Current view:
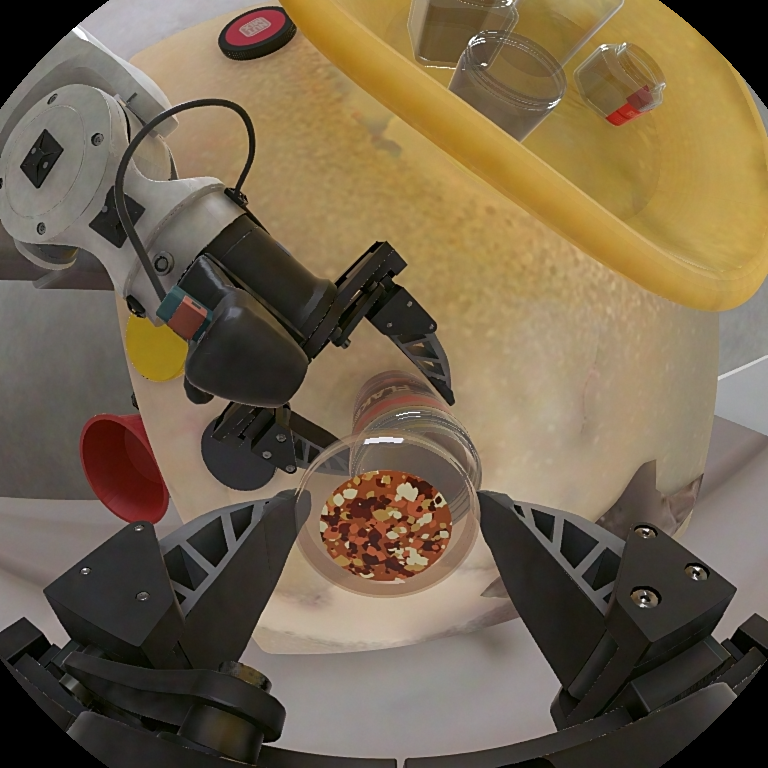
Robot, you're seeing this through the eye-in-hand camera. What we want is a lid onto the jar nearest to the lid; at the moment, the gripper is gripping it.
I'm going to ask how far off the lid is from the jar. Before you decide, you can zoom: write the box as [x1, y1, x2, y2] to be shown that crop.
[200, 300, 560, 660]
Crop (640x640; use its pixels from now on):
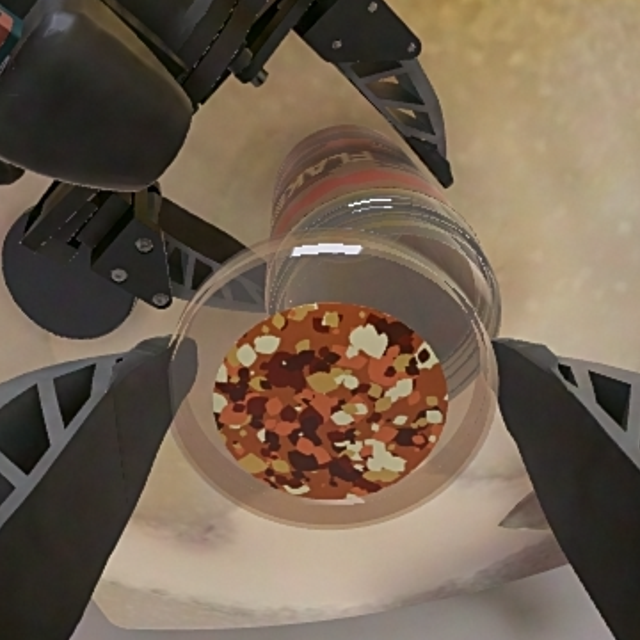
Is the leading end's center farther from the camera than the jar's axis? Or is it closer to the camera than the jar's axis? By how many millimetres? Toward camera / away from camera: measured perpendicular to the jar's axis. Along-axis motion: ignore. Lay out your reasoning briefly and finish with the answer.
Leading end at (330, 381), jar at (392, 335)
Gap along the axis ≈ 24.9 mm
Pushed straight on, it lands at (323, 323)
Its miss has a component of 27.3 px closer to the camera
Scale that way ≈ 3.46 px/mm
Offset = 27.3 / 3.46 = 7.9 mm
So: Closer, 7.9 mm
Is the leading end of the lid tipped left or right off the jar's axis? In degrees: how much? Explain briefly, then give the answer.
Leading end at (330, 381)
10 mm back along its center line: (330, 405)
If it were straight, that would be at (333, 410)
The difference has a component of 1.8 px left
At about 5.28 px/mm, that's 1.8 / 5.28 = 0.3 mm
Its tail end leans asin(0.3 / 10) = 2° that way, so its leading end points right
So: Right, 2 deg
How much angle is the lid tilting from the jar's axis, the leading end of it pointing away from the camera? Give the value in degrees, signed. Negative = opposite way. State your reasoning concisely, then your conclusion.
Leading end at (330, 381)
10 mm back along its center line: (330, 405)
If it were straight, that would be at (333, 410)
The difference has a component of 5.3 px closer to the camera
At about 4.07 px/mm, that's 5.3 / 4.07 = 1.3 mm
Its tail end leans asin(1.3 / 10) = 7° that way, so its leading end points farther from the camera
So: 7
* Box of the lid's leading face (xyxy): [172, 225, 488, 502]
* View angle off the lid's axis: 28 deg
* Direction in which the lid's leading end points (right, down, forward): [0.00, -0.09, 1.00]
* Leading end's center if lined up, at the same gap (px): (411, 393)
